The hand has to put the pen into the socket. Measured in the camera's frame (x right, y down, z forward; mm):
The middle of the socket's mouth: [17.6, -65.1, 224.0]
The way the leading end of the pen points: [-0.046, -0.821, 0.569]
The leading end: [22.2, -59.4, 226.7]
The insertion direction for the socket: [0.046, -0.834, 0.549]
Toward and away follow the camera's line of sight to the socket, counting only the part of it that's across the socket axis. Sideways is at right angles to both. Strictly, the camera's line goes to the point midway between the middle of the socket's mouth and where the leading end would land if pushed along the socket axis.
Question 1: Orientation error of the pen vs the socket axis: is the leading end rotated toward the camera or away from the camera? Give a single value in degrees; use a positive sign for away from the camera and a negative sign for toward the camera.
1
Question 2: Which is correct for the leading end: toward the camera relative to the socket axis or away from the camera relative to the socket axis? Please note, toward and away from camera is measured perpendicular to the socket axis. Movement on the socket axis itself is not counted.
Away
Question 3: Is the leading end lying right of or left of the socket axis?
Right
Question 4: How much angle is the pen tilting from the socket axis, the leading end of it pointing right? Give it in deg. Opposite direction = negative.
-5
